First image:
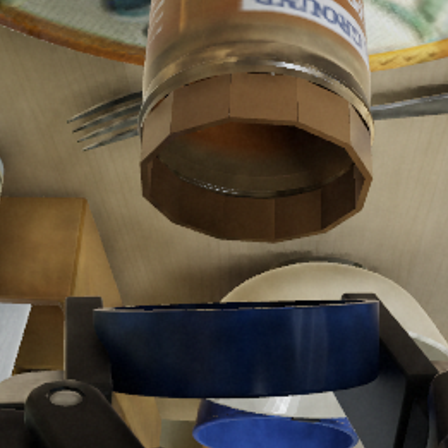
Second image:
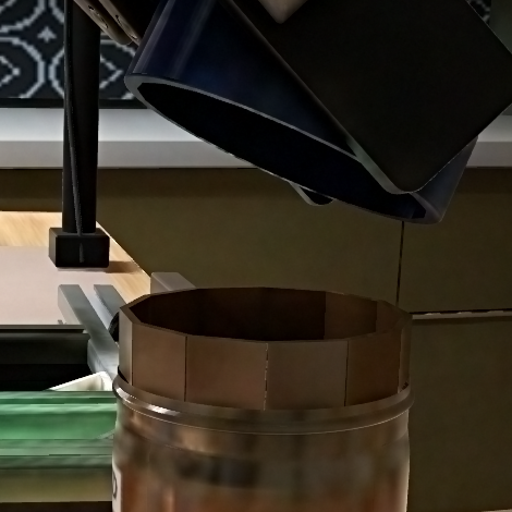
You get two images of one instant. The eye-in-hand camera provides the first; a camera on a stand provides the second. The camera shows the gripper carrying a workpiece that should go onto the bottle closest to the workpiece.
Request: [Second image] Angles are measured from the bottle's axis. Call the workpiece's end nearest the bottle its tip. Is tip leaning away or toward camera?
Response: toward
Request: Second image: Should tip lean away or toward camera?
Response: away
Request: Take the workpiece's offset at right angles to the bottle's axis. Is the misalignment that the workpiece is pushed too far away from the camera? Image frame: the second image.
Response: No
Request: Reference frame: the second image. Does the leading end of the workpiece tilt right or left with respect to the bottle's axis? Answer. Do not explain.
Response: Left
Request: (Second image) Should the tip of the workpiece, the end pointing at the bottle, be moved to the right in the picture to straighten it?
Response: Yes
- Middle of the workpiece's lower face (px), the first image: [236, 305]
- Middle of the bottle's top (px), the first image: [254, 188]
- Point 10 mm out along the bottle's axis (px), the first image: [252, 235]
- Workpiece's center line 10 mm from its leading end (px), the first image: [237, 361]
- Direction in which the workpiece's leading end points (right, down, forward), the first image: [-0.03, -1.00, 0.04]
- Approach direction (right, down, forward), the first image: [0.14, -0.89, 0.43]
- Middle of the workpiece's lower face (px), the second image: [280, 153]
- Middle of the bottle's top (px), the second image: [265, 309]
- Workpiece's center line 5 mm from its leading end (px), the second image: [294, 121]
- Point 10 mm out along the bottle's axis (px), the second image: [268, 244]
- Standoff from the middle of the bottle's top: 24 mm
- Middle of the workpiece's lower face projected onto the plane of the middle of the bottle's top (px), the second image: [272, 312]
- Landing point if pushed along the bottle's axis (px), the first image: [241, 188]
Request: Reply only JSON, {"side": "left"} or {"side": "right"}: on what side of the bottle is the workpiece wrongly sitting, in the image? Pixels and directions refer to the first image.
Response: {"side": "left"}
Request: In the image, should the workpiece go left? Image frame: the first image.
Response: No
